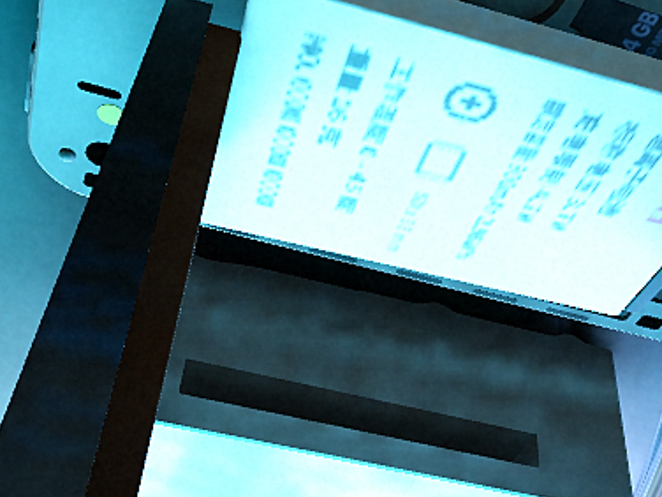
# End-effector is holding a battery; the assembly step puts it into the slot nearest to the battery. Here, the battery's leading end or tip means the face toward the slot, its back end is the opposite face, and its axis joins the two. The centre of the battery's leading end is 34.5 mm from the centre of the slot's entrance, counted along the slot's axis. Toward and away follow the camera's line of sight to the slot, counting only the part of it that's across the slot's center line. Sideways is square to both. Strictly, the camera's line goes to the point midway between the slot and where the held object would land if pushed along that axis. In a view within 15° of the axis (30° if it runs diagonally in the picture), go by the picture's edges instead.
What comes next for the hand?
Tilt the battery's back end 4.2° away from the camera, pivoting on its leading end. Shift the battery 0.0041 m right and 0.0021 m away from the camera. Then push it straight in.

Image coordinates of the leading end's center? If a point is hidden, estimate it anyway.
[426, 258]

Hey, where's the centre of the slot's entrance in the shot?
[368, 415]

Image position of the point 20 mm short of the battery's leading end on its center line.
[491, 141]

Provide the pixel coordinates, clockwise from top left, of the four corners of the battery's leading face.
[204, 191], [627, 290], [630, 320], [196, 222]

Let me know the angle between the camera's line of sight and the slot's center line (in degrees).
34.8°

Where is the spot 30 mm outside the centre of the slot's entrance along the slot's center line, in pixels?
[449, 289]

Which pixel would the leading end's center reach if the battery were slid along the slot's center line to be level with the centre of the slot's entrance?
[337, 410]

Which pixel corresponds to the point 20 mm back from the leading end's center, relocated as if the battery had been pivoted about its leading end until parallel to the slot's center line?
[498, 135]
